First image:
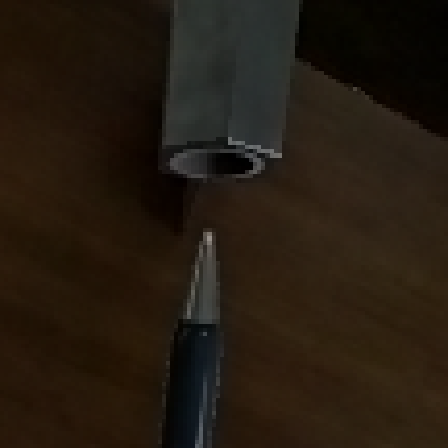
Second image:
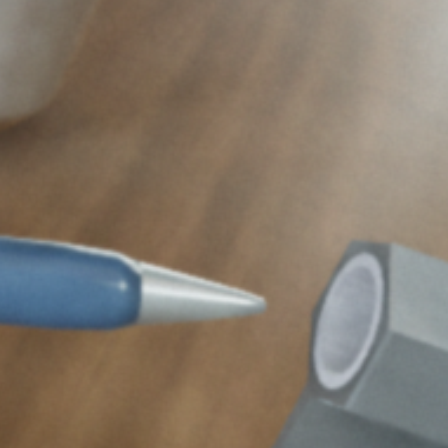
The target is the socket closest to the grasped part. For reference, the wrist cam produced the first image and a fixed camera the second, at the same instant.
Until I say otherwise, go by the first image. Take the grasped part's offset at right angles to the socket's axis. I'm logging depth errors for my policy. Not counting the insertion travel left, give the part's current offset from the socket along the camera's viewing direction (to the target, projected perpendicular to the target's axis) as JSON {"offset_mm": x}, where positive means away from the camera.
{"offset_mm": 1.7}
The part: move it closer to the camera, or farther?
Closer
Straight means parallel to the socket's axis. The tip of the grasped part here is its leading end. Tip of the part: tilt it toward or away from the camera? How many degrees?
Away, 14°
